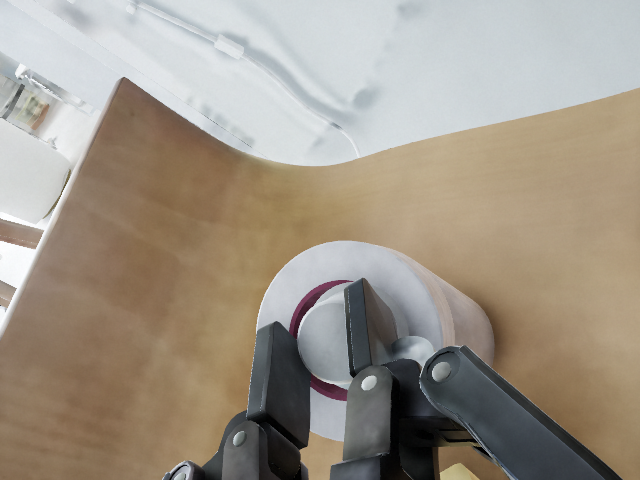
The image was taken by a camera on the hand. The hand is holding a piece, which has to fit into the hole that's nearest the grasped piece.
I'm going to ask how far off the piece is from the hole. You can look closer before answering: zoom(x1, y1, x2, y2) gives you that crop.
zoom(280, 210, 520, 450)
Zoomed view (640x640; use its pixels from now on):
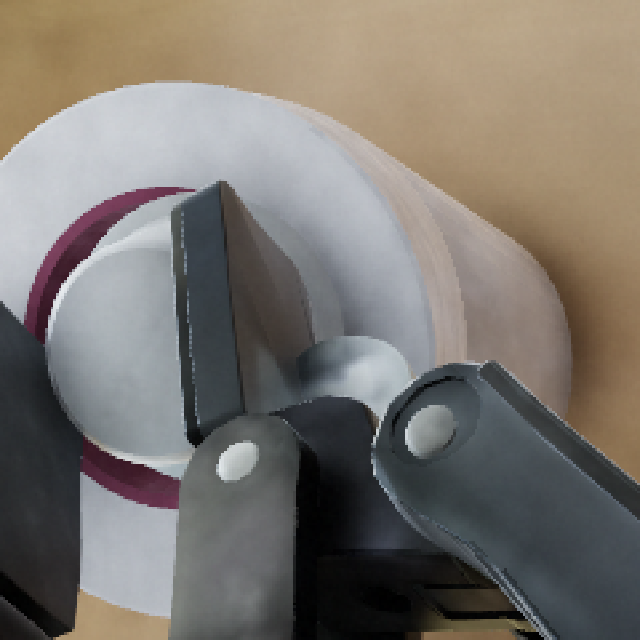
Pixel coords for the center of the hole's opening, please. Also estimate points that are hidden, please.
(166, 346)
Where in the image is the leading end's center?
(203, 335)
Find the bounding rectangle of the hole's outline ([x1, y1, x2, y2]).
[35, 200, 308, 494]
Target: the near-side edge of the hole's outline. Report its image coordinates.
(302, 307)
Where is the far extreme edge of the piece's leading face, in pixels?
(76, 372)
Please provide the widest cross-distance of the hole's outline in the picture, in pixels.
297 px
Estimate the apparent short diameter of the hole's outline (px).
270 px
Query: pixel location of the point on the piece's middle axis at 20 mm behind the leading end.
(152, 349)
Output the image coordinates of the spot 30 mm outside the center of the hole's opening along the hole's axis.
(77, 371)
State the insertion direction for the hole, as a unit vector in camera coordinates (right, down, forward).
[0.39, 0.07, 0.92]
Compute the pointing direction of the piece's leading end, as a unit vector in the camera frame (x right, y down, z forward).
[0.38, 0.08, 0.92]
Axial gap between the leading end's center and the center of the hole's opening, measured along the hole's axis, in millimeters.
0.8 mm
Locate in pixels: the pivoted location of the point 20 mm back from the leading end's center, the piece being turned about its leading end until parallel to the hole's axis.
(150, 350)
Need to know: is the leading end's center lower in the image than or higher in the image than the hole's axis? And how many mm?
0.0 mm
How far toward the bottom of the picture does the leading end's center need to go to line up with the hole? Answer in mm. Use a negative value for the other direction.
0.0
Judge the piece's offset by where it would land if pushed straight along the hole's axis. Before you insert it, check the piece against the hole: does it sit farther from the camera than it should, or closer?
Closer
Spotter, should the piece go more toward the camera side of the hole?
No
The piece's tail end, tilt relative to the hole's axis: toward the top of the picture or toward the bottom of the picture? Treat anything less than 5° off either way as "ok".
ok
